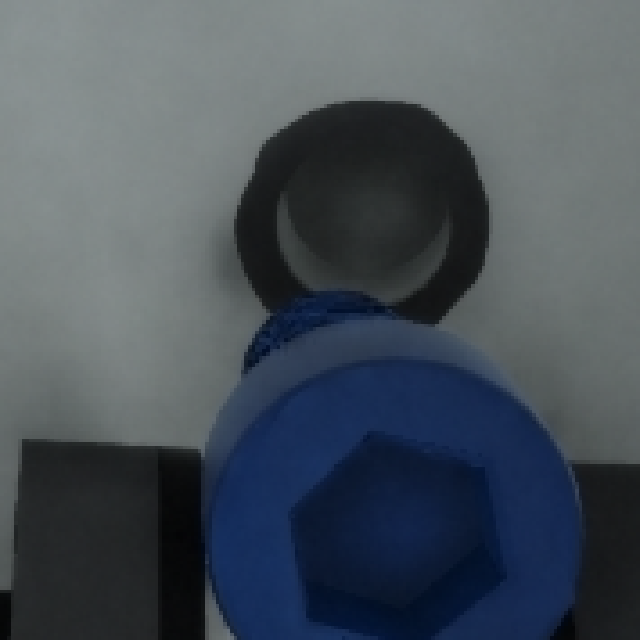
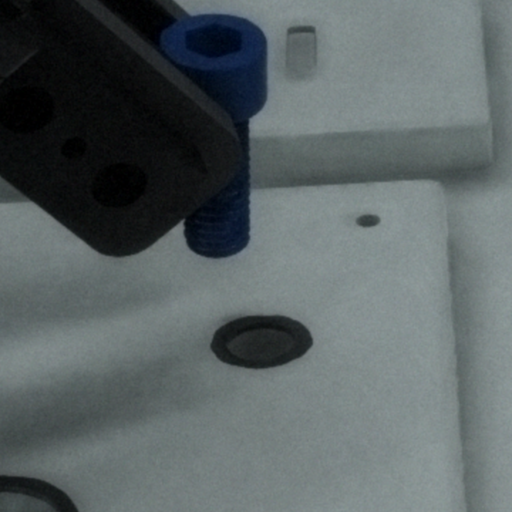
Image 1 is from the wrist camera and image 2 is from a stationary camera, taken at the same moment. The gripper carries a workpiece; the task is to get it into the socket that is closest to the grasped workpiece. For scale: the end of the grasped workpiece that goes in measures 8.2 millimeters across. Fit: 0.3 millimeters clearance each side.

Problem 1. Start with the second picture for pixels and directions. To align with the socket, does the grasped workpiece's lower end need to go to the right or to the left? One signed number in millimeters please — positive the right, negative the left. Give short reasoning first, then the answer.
Leading end at (216, 239), socket at (261, 341)
Gap along the axis ≈ 15.3 mm
Pushed straight in, it lands at (226, 344)
Its miss has a component of 34.8 px to the left
Scale that way ≈ 7.92 px/mm
Offset = 34.8 / 7.92 = 4.4 mm
Answer: +4.4
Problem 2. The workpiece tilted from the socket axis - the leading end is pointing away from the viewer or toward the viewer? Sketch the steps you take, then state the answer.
If it were straight, the workpiece would be seen about 60° from end-on
It's seen about 55° from end-on
Its rear end leans 60 - 55 = 5° toward the viewer, so its leading end points away from the viewer
Answer: Away
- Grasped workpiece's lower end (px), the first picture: (332, 377)
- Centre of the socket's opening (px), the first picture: (363, 224)
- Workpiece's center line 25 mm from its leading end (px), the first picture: (376, 515)
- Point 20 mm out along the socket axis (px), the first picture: (353, 306)
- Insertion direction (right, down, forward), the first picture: [0.15, -0.23, 0.96]
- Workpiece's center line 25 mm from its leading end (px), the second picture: (213, 64)
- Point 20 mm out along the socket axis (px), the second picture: (249, 203)
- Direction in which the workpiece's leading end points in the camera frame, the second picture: [0.00, 0.75, 0.66]
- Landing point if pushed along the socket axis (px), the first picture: (342, 307)
